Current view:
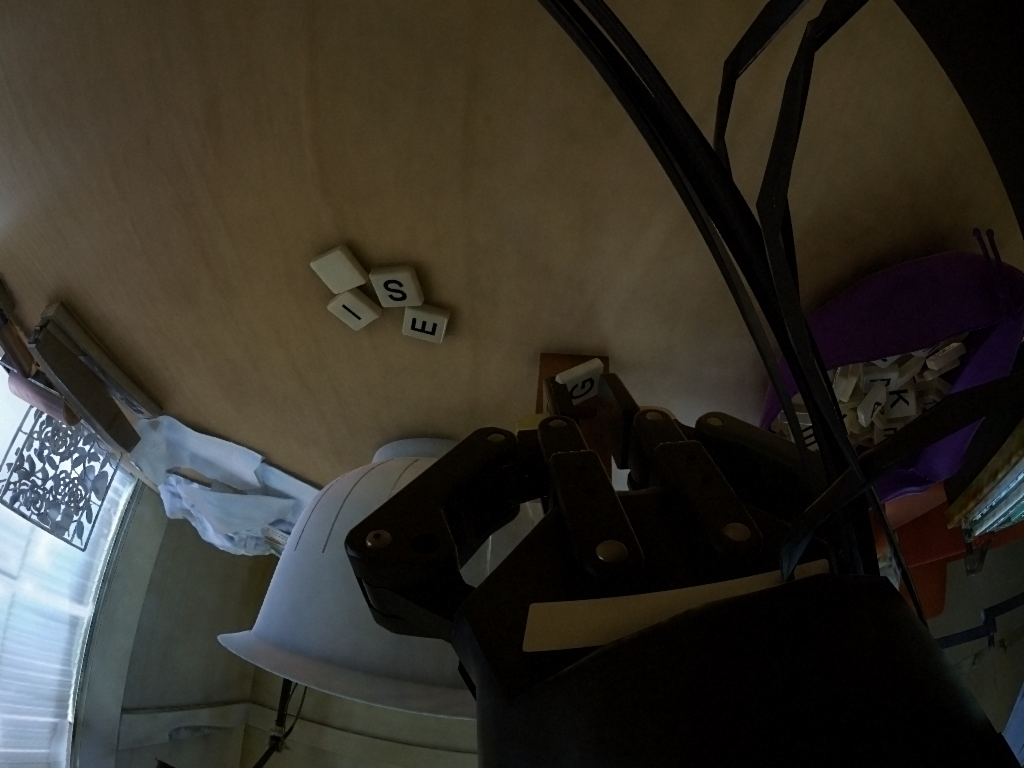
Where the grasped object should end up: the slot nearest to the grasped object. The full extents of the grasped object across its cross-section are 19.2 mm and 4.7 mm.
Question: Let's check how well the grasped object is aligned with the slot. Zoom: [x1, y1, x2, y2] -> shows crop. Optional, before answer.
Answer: [530, 350, 630, 450]
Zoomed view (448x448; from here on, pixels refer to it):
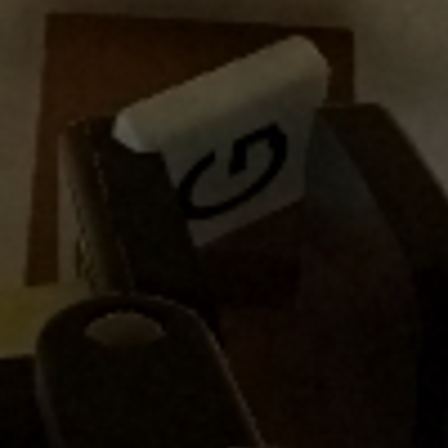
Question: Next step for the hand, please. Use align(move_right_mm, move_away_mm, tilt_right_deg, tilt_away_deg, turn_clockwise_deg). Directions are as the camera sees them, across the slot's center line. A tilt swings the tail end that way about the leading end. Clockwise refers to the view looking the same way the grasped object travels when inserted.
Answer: align(-0.4, 0.0, 1, -1, 32)
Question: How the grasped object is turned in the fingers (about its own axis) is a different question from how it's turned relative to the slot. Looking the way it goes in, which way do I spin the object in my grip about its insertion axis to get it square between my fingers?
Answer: Clockwise
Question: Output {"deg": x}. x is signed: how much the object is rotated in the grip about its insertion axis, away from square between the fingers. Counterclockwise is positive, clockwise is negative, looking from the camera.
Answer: {"deg": 23}
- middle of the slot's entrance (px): (197, 276)
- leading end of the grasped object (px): (209, 221)
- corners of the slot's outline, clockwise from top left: (89, 242), (306, 255), (306, 311), (85, 298)
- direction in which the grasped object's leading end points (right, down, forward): [0.05, 0.61, 0.79]
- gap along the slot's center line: 9.3 mm
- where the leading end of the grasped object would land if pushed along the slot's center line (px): (201, 277)
